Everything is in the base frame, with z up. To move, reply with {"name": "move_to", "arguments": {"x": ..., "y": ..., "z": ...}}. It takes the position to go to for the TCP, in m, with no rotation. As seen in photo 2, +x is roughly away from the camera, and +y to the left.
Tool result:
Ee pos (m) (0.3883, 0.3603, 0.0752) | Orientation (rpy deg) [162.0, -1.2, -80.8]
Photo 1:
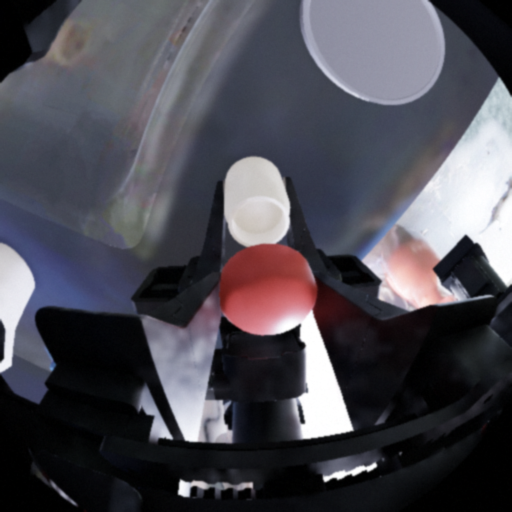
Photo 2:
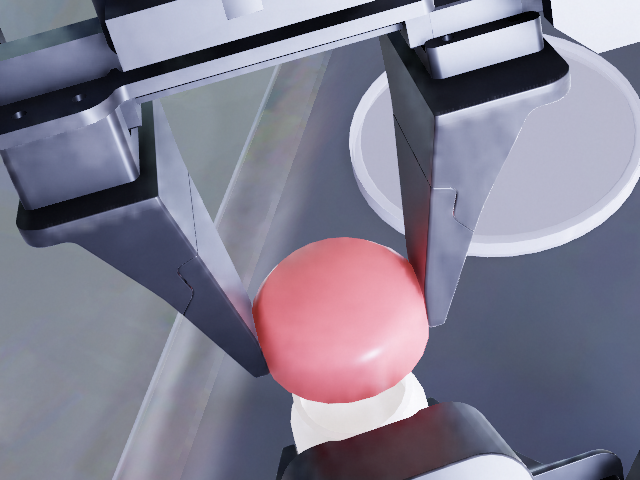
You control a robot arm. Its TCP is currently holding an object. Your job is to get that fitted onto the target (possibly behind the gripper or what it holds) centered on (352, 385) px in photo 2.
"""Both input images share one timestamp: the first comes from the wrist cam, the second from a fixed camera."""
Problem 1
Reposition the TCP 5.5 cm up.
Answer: {"name": "move_to", "arguments": {"x": 0.3883, "y": 0.3603, "z": 0.1302}}

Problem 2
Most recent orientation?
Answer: [162.0, -1.2, -80.8]
